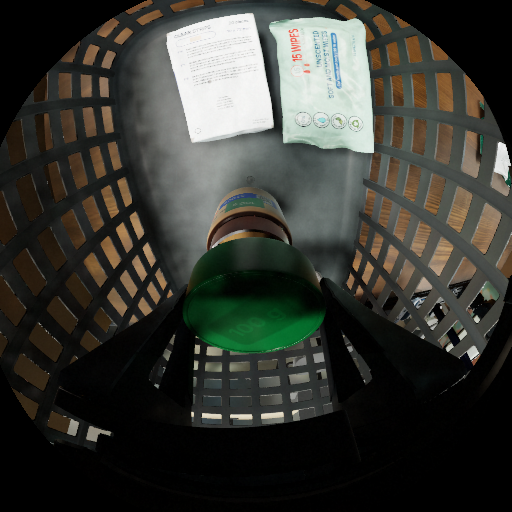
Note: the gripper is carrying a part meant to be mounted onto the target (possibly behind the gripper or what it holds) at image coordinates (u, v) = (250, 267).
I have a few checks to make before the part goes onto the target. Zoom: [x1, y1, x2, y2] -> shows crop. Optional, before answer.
[140, 170, 350, 380]
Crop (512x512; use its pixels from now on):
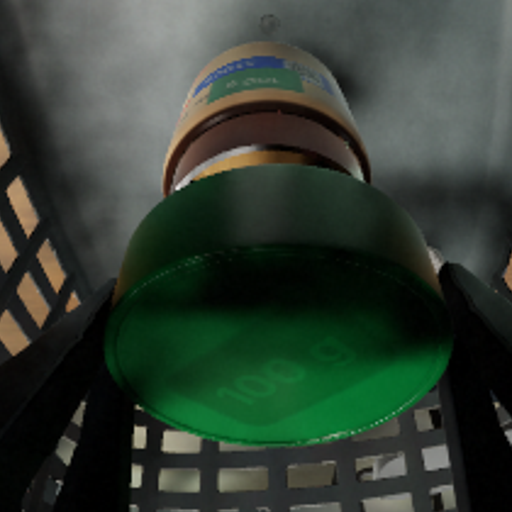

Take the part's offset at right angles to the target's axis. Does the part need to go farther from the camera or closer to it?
Farther from the camera, by 8.5 mm.

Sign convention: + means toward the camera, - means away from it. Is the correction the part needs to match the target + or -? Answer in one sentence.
The correction is -.
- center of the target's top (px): (269,238)
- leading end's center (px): (277,297)
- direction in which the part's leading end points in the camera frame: [-0.03, -0.60, 0.80]
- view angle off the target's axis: 40°
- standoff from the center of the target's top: 0.0297 m
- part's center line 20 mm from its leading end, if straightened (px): (281,374)
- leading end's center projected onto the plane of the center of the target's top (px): (273,214)
